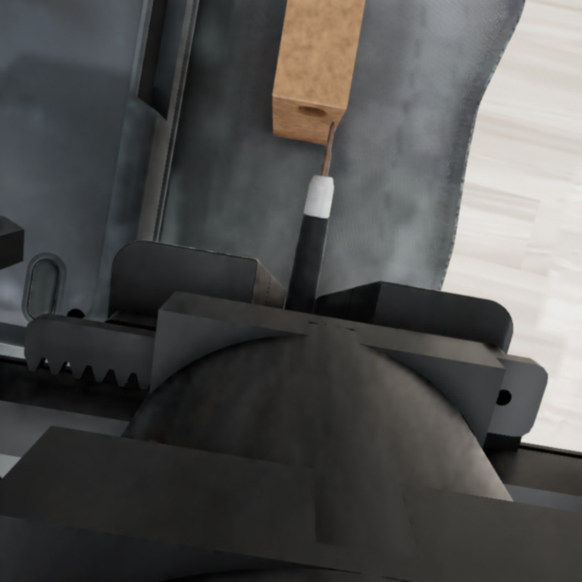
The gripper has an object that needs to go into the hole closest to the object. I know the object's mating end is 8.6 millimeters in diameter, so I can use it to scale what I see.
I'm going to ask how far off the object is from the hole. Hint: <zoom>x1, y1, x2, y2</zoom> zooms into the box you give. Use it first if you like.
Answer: <zoom>270, 30, 420, 180</zoom>
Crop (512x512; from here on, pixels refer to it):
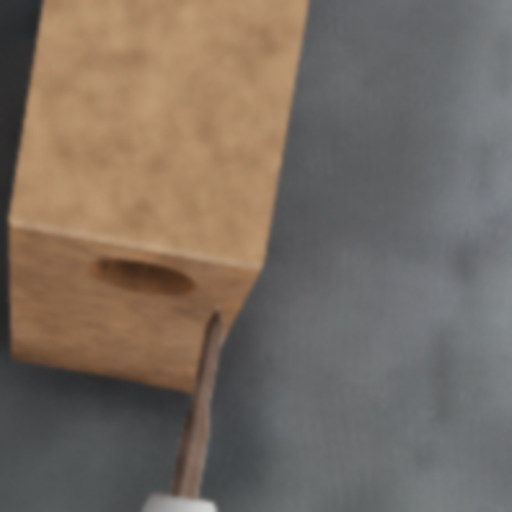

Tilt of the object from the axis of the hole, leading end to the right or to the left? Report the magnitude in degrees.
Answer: 1° right

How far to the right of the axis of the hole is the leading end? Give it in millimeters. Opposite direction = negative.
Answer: 7.1

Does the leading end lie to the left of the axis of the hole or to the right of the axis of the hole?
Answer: right

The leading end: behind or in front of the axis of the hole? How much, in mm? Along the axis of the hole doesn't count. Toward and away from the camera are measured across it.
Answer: 3.9 mm behind

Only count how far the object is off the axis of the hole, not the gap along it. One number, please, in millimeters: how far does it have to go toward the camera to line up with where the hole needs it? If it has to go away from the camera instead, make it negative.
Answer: +3.9 mm

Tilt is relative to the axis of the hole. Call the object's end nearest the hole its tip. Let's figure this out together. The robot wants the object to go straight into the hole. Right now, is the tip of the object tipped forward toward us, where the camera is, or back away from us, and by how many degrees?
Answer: Forward toward us, 10 degrees.

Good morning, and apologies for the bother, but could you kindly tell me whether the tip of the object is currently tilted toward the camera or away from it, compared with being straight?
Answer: Toward
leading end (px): (218, 304)
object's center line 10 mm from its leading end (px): (197, 419)
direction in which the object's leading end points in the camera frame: [0.17, -0.95, -0.25]

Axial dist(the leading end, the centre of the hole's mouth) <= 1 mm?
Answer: yes
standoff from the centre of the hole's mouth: 0.1 mm
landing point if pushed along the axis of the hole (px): (219, 302)
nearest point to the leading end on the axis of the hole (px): (140, 279)
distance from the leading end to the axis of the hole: 8.1 mm
